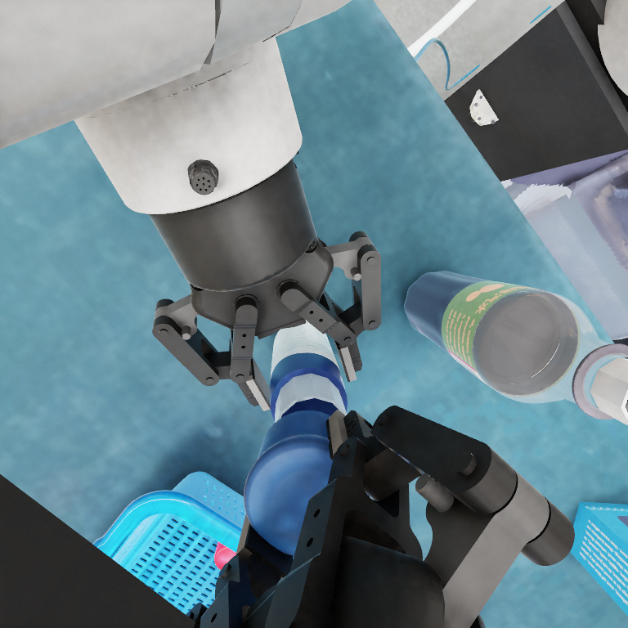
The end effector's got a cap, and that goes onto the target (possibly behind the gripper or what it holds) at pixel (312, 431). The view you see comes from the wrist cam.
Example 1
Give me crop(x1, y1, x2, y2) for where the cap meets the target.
crop(200, 340, 400, 540)
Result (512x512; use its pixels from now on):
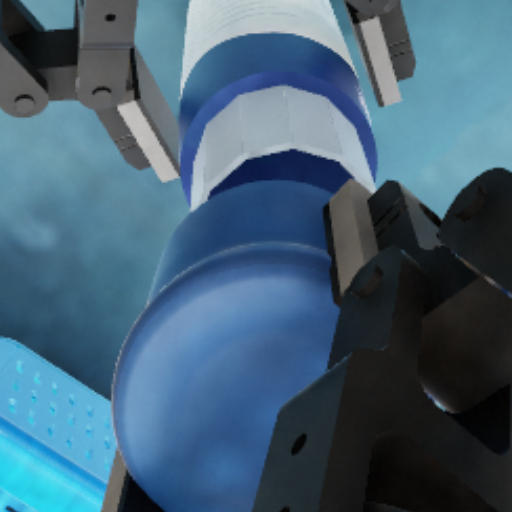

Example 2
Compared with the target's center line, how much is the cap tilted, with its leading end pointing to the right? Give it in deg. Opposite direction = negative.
+3

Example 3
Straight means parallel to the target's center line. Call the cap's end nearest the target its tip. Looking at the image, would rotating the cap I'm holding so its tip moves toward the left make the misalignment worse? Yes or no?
No

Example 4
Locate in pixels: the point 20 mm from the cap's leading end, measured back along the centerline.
(274,354)

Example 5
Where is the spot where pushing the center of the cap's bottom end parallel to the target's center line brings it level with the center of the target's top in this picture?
(271,252)

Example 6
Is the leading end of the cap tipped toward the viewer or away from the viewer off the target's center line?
away

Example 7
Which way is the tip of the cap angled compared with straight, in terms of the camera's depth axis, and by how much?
Away from the camera, 3°

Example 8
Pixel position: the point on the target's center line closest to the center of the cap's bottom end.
(294,278)

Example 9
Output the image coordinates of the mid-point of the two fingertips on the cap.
(282,342)

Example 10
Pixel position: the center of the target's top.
(288,235)

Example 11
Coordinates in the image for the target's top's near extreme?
(278,142)

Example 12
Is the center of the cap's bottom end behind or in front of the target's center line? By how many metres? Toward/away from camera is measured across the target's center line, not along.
0.0031 m behind

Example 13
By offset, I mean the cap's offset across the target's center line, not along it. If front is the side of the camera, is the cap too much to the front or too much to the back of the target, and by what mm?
Too much to the back, 3.1 mm.

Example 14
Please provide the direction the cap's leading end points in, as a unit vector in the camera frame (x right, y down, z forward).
[0.00, -0.14, 0.99]

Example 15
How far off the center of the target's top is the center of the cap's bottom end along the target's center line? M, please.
0.0173 m

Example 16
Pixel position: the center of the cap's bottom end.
(276,296)

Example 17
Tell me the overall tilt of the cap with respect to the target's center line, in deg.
4
